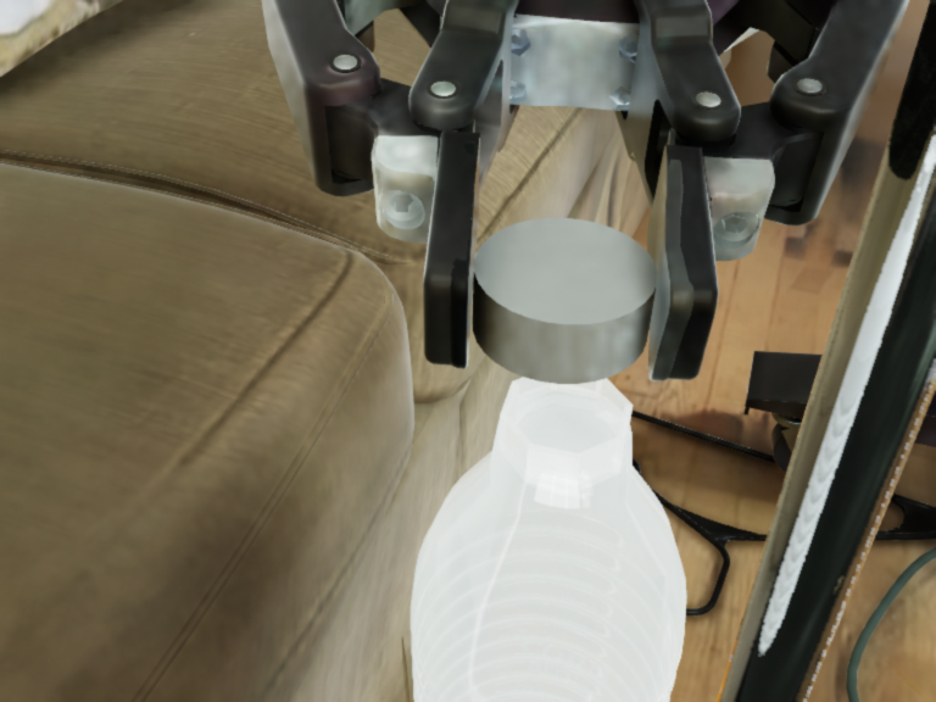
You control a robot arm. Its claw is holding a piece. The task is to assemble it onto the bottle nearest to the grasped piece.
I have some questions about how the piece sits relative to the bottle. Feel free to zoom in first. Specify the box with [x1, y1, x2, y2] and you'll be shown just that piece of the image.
[380, 220, 680, 520]
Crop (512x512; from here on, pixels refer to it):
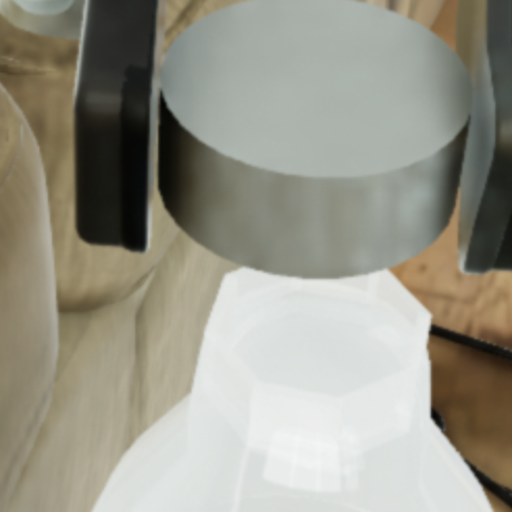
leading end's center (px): (306, 179)
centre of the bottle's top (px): (318, 323)
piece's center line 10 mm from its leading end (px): (314, 97)
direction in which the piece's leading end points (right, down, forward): [-0.02, 0.76, 0.64]
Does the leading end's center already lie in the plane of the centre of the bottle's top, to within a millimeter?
no
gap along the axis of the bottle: 21.0 mm
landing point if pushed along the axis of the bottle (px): (293, 330)
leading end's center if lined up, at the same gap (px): (333, 172)
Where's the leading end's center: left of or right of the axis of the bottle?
left
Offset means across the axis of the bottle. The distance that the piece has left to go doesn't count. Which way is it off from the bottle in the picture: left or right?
Left
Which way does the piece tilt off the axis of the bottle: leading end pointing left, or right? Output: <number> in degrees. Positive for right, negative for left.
0
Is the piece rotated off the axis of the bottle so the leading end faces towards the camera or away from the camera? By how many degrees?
1 degree towards
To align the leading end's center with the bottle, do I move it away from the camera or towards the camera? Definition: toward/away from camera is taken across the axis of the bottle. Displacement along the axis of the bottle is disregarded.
away
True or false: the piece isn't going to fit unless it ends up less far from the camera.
False
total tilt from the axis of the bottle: 1 degree
